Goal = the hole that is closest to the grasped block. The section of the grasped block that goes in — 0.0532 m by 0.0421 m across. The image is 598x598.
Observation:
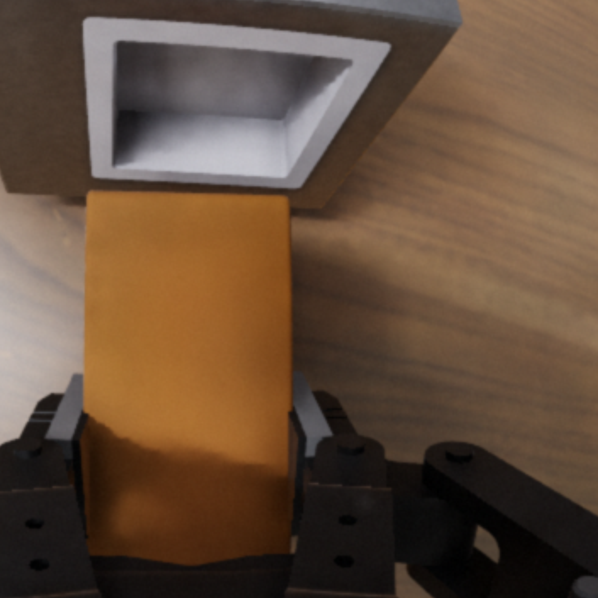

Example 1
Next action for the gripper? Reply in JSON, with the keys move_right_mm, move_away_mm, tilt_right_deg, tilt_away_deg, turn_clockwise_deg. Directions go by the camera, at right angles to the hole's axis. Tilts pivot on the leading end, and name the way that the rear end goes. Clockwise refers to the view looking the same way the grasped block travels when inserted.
{"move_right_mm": 6.5, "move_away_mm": -18.6, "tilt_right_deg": 1, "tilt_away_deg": -10, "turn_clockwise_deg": 6}
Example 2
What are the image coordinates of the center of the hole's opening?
(216, 120)
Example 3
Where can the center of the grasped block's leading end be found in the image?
(187, 215)
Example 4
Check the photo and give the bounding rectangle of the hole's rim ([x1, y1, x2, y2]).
[112, 40, 355, 177]
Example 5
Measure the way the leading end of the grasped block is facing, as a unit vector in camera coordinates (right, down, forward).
[0.03, -0.99, 0.17]
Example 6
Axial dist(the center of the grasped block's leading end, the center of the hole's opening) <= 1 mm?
No
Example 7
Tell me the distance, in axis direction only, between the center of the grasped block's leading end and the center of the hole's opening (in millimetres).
15.6
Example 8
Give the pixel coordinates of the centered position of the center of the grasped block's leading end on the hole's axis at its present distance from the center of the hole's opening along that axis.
(216, 184)
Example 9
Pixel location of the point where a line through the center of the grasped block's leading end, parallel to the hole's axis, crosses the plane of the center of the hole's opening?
(188, 156)
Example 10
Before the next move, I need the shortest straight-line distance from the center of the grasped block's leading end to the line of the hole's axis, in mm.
19.7
